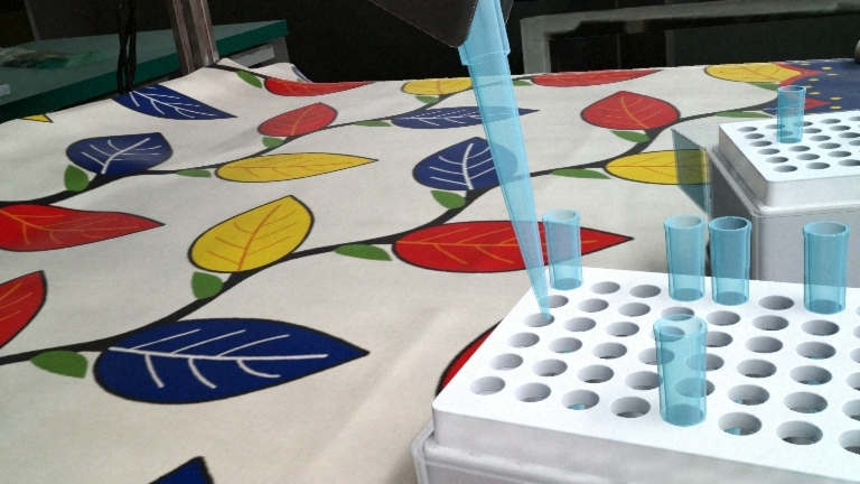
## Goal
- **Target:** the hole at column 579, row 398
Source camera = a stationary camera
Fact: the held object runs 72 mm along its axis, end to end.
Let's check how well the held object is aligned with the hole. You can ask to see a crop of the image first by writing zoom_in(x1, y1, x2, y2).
zoom_in(420, 180, 720, 480)
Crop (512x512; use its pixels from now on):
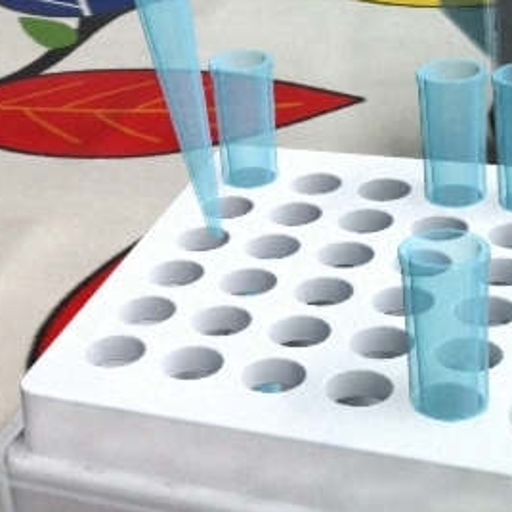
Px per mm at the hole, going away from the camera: 4.5
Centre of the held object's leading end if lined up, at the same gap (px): (261, 222)
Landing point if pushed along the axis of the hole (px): (229, 387)
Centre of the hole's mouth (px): (272, 373)
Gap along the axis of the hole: 20 mm
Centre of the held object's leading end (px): (216, 235)
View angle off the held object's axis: 64°
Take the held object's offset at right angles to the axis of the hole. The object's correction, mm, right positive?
5 mm
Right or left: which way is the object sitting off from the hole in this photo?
left
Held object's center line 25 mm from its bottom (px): (169, 33)
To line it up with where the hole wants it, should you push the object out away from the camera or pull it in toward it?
Push out
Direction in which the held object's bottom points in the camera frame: [0.25, 0.91, 0.34]
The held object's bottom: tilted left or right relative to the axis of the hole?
Right
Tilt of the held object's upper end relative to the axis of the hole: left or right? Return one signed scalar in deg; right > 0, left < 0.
-7
